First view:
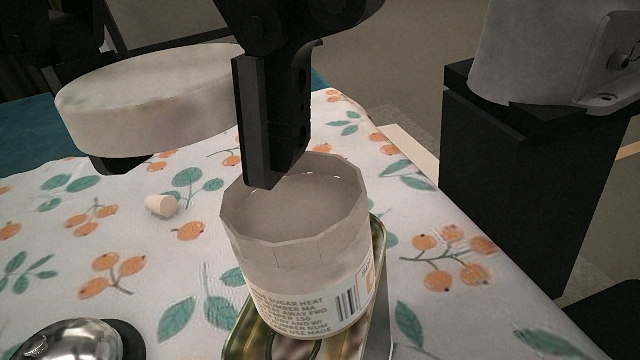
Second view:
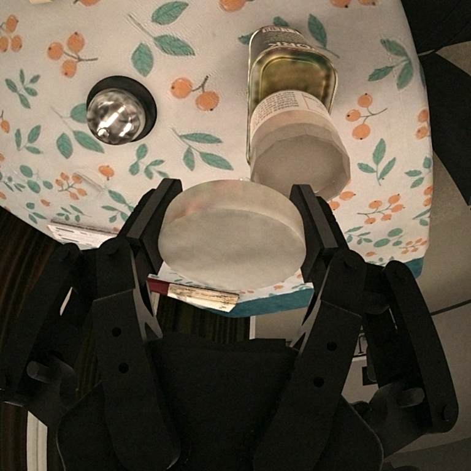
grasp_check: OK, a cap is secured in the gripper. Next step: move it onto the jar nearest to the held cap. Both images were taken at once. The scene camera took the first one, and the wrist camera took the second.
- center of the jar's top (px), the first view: (292, 191)
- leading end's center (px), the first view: (174, 111)
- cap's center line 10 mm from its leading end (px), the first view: (162, 79)
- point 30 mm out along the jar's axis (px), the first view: (272, 109)
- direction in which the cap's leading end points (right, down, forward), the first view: [0.13, 0.83, 0.54]
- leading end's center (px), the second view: (233, 232)
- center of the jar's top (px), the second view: (301, 177)
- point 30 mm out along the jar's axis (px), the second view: (310, 230)
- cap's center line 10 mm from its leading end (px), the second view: (231, 254)
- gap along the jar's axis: 30.6 mm
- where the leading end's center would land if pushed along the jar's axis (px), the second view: (236, 178)
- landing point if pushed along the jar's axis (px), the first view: (207, 190)

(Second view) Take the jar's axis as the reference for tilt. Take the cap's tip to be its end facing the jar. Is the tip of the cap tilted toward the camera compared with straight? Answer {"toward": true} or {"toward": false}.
{"toward": false}

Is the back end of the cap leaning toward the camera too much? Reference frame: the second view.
Yes

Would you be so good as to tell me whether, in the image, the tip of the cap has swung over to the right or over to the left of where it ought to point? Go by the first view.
It has swung 2° over to the left.

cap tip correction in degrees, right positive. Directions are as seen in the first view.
2
